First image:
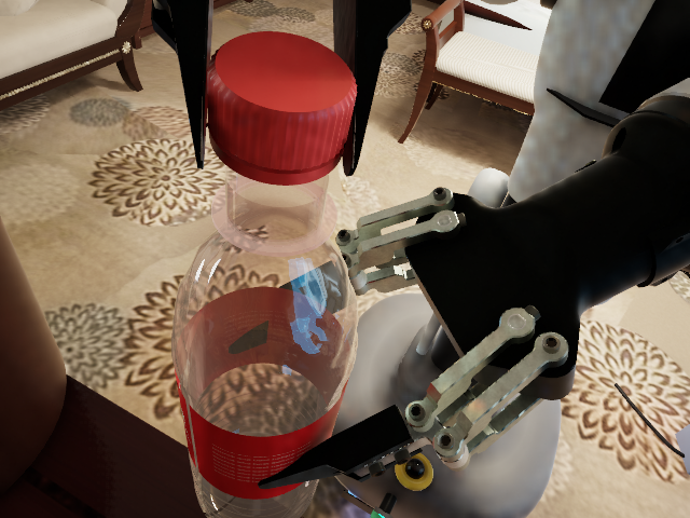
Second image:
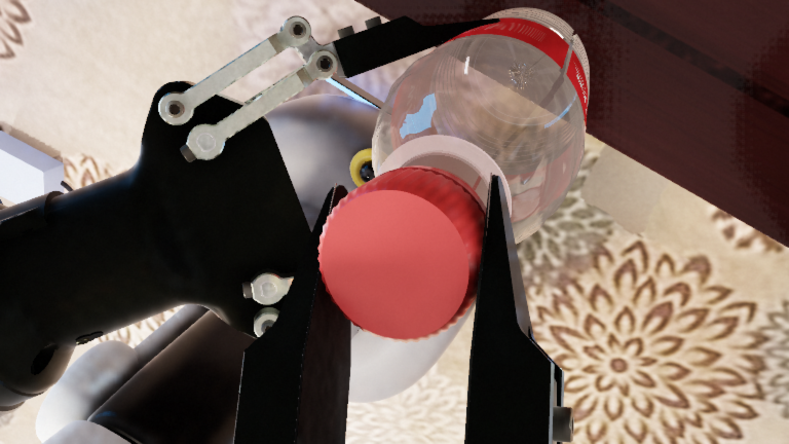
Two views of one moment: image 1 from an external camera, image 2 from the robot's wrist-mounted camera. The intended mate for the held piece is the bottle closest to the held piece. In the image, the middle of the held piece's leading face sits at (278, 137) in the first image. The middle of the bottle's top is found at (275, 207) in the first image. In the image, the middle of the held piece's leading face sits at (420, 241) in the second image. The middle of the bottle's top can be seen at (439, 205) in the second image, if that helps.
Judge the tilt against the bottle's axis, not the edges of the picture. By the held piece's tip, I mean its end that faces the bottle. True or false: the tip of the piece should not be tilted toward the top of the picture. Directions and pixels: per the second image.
False

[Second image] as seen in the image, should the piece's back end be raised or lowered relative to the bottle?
it should be lowered.

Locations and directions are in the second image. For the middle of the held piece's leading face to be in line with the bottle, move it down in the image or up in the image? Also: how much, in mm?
0 mm

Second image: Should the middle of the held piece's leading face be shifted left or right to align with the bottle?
Left

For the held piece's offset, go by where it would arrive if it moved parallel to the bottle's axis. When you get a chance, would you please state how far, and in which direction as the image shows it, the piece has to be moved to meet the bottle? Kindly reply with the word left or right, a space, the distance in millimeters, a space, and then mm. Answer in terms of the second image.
left 1 mm

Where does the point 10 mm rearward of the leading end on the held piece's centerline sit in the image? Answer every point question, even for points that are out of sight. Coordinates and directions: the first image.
(282, 100)

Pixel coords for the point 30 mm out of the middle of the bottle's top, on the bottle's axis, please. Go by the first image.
(284, 100)

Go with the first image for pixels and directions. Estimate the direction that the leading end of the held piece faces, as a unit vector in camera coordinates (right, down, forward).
[-0.19, 0.59, 0.79]

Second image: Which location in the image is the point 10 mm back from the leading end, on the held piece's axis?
(405, 254)

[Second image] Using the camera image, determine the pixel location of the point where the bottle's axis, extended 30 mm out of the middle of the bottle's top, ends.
(404, 260)

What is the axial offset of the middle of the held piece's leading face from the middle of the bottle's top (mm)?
21

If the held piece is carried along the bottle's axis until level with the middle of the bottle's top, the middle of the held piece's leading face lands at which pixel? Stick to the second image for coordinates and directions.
(442, 205)

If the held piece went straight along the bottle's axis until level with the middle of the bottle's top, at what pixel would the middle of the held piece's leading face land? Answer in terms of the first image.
(272, 207)

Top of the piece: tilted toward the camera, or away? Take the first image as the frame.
Toward

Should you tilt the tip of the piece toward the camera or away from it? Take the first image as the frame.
toward

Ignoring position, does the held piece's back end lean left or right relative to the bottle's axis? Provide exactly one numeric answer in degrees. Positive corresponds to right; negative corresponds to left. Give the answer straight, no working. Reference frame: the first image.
1
